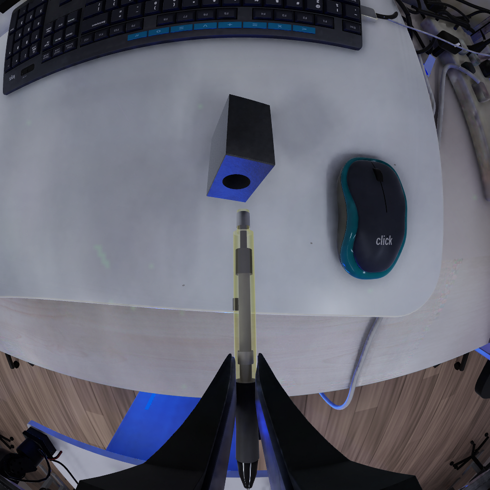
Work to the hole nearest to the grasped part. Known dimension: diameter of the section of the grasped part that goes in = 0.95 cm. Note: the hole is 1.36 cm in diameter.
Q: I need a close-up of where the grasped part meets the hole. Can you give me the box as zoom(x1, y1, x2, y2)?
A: zoom(180, 140, 310, 270)
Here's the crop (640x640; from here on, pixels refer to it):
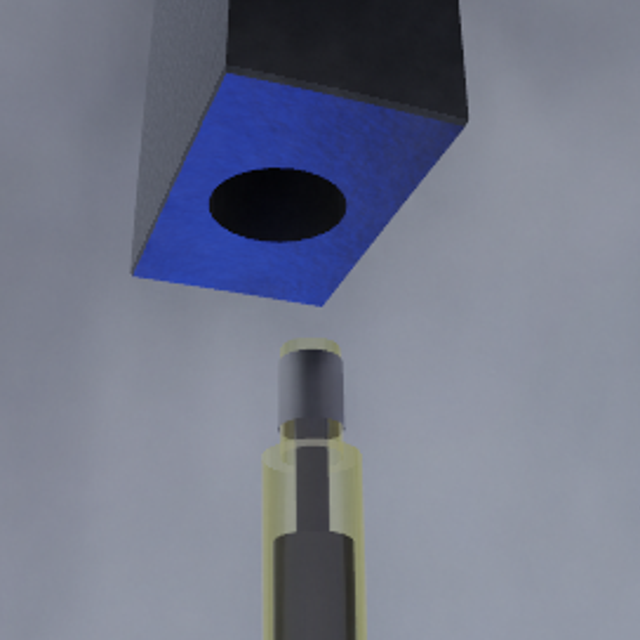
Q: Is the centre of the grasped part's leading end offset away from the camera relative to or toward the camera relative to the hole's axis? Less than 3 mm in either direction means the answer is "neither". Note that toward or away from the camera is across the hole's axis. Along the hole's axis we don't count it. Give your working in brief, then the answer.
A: Leading end at x=310, y=350, hole at x=277, y=206
Gap along the axis ≈ 12.6 mm
Pushed straight in, it lands at x=310, y=241
Its miss has a component of 34.1 px away from the camera
Scale that way ≈ 5.22 px/mm
Offset = 34.1 / 5.22 = 6.5 mm
So: away
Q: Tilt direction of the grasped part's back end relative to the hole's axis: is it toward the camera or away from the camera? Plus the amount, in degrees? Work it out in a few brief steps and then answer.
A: If it were straight, the grasped part would be seen about 64° from end-on
It's seen about 64° from end-on
Its back end leans 64 - 64 = 0°
So: 0 degrees
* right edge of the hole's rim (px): x=347, y=207
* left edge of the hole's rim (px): x=208, y=206
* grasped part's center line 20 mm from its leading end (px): x=313, y=545
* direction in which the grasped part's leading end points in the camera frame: [-0.02, -0.95, 0.31]
